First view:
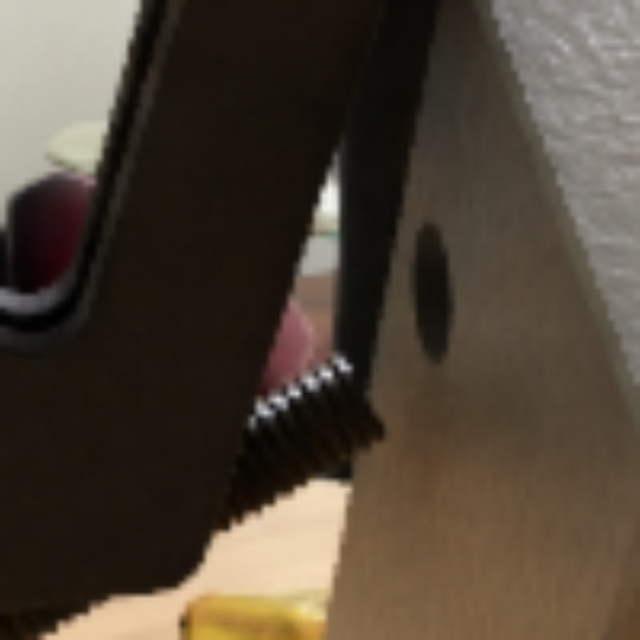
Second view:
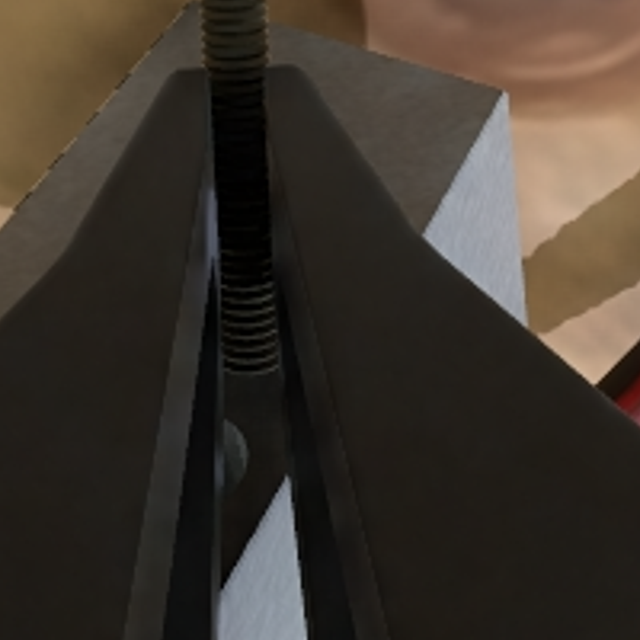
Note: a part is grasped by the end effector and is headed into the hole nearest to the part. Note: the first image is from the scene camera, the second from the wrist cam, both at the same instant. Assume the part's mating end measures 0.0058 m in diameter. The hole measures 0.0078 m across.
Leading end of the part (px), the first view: [364, 394]
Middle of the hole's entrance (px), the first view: [431, 292]
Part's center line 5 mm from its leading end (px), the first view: [287, 439]
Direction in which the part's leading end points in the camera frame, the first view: [0.86, -0.51, 0.10]
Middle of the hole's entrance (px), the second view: [199, 460]
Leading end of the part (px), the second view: [250, 361]
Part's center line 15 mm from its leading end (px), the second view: [242, 184]
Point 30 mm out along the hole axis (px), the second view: [124, 210]
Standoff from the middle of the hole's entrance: 2.6 mm
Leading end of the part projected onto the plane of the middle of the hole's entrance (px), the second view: [255, 379]
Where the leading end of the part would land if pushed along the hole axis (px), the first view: [408, 392]
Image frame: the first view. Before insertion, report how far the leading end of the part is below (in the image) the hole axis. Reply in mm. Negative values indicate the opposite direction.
5.4
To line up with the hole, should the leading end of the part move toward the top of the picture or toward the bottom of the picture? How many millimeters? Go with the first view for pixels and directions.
5.4 mm up
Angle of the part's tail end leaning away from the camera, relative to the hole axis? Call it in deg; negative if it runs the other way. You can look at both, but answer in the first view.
13
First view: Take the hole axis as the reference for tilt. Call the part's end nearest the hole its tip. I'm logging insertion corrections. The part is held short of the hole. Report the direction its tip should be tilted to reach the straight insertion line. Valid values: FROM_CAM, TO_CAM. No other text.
FROM_CAM
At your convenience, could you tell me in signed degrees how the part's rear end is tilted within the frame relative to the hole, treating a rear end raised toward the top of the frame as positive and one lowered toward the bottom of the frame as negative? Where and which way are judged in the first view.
-27°
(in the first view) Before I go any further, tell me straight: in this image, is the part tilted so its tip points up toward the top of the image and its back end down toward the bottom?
Yes
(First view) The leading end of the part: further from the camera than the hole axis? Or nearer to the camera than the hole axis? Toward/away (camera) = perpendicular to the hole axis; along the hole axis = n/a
Further
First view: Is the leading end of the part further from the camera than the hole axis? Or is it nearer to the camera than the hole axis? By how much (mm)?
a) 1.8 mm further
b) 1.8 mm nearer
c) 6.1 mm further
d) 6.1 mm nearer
c
